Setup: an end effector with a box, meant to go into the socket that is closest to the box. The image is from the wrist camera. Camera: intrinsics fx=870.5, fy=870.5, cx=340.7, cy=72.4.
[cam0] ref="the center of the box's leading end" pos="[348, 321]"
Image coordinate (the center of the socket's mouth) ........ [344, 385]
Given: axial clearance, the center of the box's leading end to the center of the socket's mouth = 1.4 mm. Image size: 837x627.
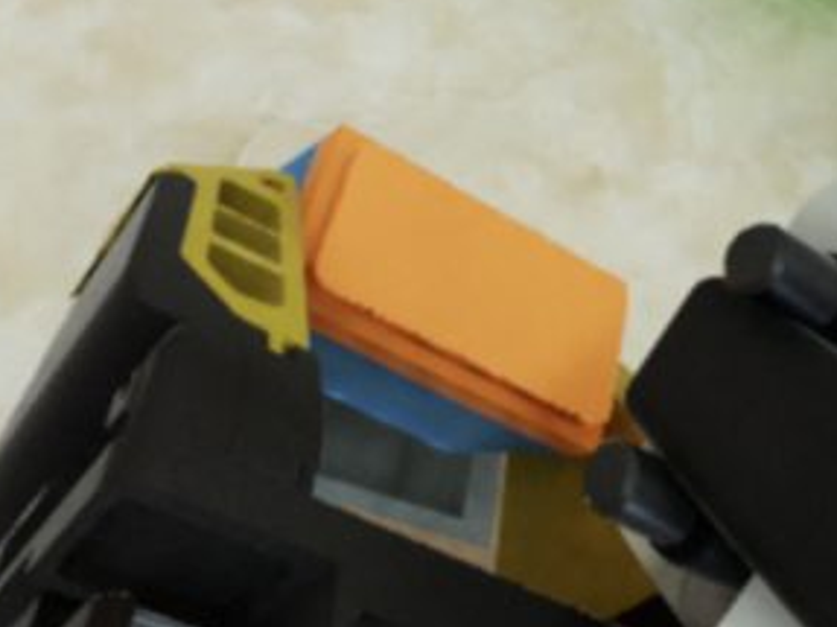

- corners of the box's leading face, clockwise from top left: [248, 190], [484, 314], [449, 453], [187, 328]
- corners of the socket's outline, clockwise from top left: [224, 249], [489, 350], [462, 519], [167, 427]
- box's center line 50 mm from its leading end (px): [477, 285]
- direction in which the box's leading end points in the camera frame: [-0.43, 0.36, 0.83]
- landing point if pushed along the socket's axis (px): [345, 321]
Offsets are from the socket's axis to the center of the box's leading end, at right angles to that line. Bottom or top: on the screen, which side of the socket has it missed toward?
top
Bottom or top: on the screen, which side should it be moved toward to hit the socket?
bottom
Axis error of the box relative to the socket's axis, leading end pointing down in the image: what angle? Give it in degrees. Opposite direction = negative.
1
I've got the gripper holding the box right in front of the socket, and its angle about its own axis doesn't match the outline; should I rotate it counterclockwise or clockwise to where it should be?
Rotate it 6° counterclockwise.
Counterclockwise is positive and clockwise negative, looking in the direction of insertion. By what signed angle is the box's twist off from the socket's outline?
-6°
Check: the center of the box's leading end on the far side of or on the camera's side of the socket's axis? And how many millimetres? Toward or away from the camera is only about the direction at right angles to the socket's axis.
far side, 3 mm
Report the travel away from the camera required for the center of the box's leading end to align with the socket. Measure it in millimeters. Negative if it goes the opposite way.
-3
